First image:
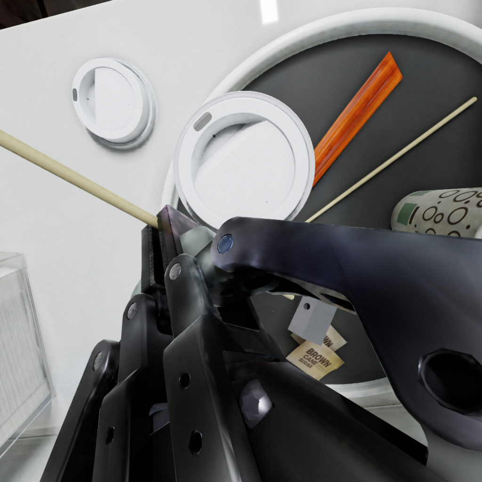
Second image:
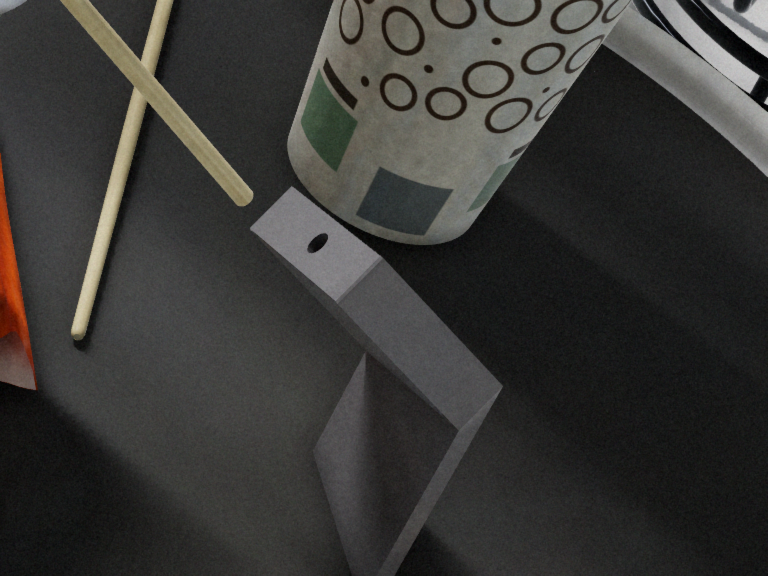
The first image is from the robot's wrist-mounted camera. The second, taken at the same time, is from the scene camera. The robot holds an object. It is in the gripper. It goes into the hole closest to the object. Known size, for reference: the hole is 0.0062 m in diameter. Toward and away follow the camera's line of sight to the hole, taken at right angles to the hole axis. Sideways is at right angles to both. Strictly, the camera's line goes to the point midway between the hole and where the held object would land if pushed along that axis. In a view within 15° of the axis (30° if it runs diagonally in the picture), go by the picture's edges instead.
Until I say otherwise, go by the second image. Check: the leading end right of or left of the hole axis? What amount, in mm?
5.1 mm left

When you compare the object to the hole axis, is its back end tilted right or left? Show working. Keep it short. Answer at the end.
Leading end at (246, 200)
50 mm back along its center line: (118, 51)
If it were straight, that would be at (108, 55)
The difference has a component of 10.2 px right
At about 4.48 px/mm, that's 10.2 / 4.48 = 2.3 mm
Its back end leans asin(2.3 / 50) = 3° that way, so its leading end points left
So: Right

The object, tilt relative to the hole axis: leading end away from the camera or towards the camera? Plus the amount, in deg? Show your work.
If it were straight, the object would be seen about 63° from end-on
It's seen about 61° from end-on
Its back end leans 63 - 61 = 2° towards the camera, so its leading end points away from the camera
So: 2 degrees away
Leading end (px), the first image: (292, 297)
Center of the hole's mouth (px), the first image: (306, 306)
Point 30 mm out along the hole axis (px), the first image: (292, 296)
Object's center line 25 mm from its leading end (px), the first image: (278, 289)
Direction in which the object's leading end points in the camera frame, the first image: [0.59, 0.41, 0.69]
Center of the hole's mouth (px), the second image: (317, 243)
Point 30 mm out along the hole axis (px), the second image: (238, 159)
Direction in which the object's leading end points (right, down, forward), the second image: [0.55, 0.65, 0.53]
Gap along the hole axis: 21.1 mm
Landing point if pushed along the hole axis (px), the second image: (301, 258)
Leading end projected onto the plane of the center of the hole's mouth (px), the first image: (302, 303)
